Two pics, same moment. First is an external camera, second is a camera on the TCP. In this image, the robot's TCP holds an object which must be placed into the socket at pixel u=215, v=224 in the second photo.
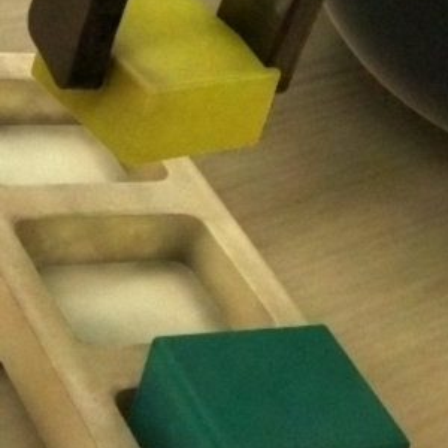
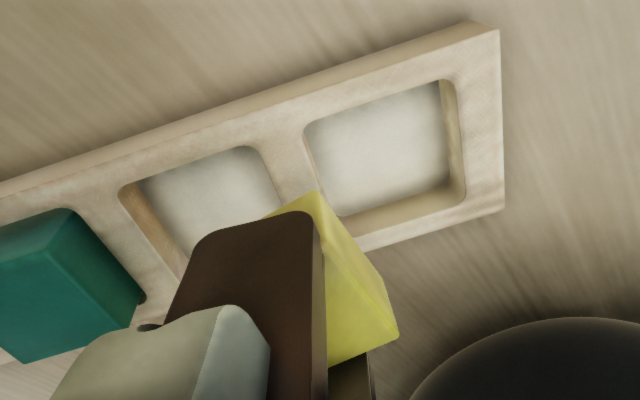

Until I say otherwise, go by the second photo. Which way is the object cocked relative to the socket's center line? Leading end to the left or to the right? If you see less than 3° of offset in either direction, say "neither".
neither
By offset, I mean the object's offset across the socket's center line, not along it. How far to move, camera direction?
6.8 mm away from the camera.
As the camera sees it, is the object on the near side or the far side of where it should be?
the near side
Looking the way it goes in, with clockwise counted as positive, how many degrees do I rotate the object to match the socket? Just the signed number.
+13.7
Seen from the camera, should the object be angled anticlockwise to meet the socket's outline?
No
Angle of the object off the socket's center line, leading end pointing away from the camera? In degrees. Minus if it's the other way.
-1.3
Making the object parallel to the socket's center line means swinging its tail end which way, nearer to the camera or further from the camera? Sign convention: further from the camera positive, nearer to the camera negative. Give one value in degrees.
-1.3
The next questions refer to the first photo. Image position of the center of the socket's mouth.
(144,275)
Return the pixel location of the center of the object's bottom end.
(144,110)
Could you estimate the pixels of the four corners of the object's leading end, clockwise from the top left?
(26,74), (160,57), (259,146), (125,169)
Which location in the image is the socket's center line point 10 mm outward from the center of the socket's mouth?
(157,231)
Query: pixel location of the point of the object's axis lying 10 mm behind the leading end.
(157,65)
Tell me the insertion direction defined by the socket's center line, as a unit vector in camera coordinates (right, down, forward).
[-0.31, 0.84, 0.44]
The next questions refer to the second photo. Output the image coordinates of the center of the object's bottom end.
(291,267)
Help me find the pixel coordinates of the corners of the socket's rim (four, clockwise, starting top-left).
(109,189), (253,141), (304,254), (185,290)
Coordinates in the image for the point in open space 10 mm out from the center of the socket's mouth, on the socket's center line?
(211,248)
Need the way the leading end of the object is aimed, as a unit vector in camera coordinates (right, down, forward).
[-0.09, -0.57, 0.82]
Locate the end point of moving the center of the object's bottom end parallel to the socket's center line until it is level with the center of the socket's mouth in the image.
(286,208)
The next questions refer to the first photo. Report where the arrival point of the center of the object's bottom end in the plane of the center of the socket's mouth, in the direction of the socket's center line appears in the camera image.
(115,213)
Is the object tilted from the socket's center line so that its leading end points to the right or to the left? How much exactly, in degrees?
1.3° left
